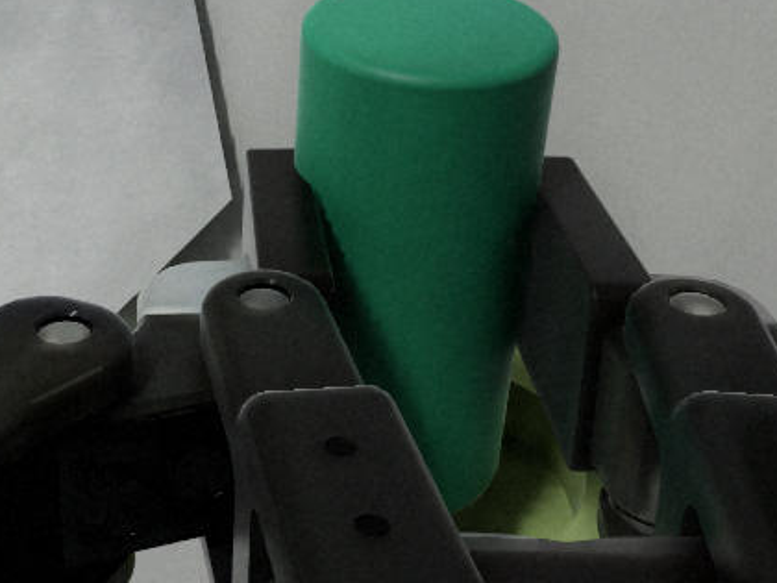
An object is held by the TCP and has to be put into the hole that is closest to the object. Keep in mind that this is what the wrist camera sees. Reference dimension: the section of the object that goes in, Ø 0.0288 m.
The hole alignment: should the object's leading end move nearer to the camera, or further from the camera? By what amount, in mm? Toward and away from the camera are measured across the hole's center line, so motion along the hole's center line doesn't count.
Further, 2.5 mm
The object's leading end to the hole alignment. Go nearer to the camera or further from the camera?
Further
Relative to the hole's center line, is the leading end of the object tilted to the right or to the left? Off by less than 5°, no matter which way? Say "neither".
neither
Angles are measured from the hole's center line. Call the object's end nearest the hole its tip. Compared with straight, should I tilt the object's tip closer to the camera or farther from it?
Farther from the camera.
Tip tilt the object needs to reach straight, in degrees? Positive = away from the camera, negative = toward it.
+8°
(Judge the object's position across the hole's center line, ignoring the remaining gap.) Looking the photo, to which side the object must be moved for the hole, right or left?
Right
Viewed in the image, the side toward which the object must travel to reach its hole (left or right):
Right
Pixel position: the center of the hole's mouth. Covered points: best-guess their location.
x=459, y=456
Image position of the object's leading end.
x=387, y=448
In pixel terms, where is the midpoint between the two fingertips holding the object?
x=401, y=230
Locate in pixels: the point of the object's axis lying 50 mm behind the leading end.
x=421, y=114
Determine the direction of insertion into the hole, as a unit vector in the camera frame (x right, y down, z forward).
[0.01, 0.80, 0.59]
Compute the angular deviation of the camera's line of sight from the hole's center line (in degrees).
42°
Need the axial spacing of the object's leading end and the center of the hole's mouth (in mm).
1.9 mm
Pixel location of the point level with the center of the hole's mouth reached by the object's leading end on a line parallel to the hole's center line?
x=386, y=458
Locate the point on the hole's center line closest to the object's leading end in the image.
x=460, y=446
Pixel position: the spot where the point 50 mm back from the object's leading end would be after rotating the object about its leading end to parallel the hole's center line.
x=421, y=147
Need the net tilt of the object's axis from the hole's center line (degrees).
8°
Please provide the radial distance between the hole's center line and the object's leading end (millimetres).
9.8 mm
